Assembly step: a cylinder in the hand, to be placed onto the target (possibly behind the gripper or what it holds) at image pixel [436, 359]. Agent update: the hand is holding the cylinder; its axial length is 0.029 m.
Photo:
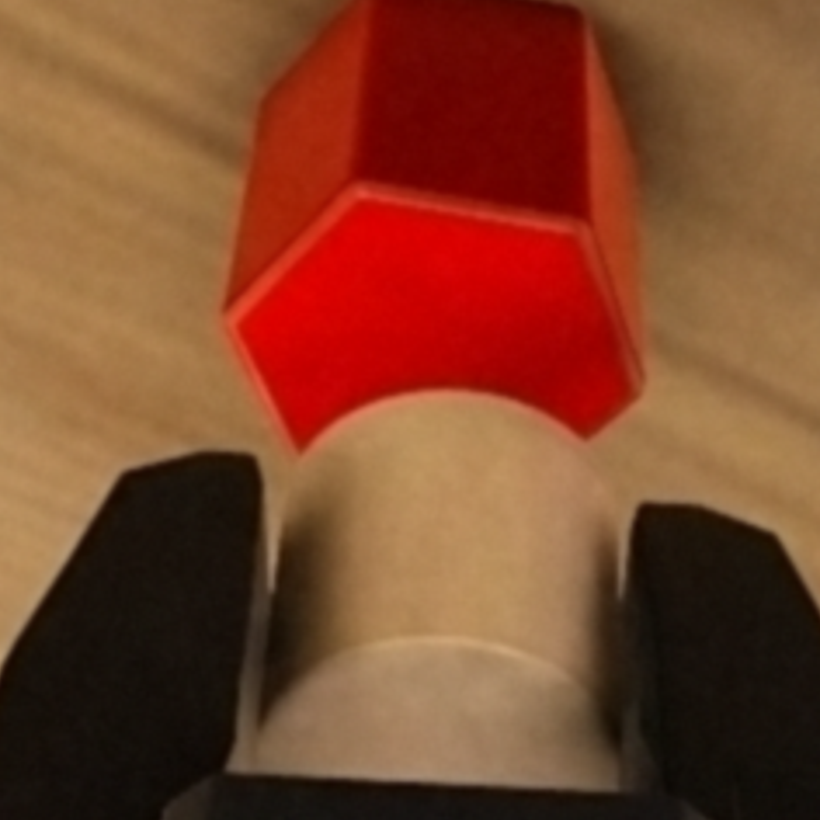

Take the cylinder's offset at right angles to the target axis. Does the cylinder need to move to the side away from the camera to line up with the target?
Yes

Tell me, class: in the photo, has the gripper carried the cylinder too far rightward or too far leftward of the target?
It has carried it too far rightward.
